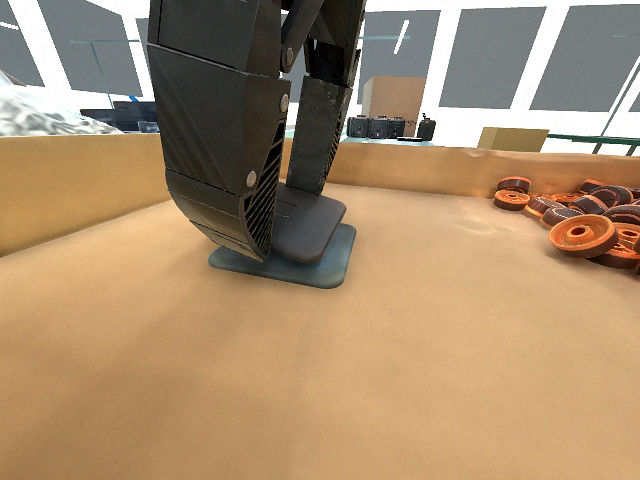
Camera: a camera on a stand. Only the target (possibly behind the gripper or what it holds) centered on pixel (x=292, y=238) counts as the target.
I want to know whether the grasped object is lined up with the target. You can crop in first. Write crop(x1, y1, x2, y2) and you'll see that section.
crop(140, 20, 460, 340)
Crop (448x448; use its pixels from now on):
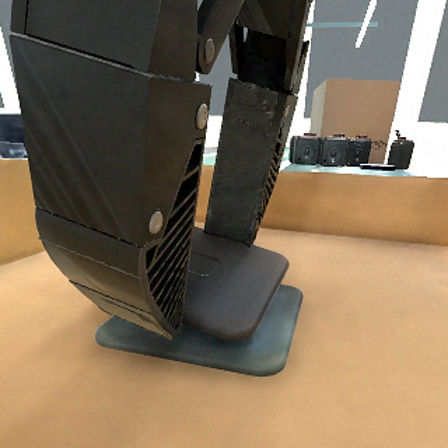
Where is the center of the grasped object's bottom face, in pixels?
[195, 268]
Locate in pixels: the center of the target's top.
[213, 306]
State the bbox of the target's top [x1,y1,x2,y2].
[82, 268, 305, 373]
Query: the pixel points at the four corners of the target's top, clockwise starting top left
[82, 336], [173, 268], [305, 285], [282, 373]
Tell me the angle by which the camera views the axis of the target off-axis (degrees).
63 degrees
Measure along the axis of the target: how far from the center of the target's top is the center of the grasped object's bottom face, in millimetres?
14.3 mm
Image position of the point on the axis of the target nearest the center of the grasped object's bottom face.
[212, 276]
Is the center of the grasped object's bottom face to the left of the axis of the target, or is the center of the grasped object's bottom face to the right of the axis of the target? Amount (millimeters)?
left, 6.9 mm
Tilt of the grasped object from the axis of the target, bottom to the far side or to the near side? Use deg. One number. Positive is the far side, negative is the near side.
9
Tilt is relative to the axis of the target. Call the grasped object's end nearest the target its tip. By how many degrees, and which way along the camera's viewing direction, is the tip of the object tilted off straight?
9° away from the camera
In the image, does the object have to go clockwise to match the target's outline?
No.
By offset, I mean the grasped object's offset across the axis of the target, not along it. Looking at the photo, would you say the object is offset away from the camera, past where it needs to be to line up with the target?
Yes
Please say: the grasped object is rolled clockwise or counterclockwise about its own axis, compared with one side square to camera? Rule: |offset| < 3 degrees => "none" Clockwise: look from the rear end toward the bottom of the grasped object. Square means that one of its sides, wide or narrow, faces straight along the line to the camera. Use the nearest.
clockwise
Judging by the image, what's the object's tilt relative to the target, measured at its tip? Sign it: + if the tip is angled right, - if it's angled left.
-8°
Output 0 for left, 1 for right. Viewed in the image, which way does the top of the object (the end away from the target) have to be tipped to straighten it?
0
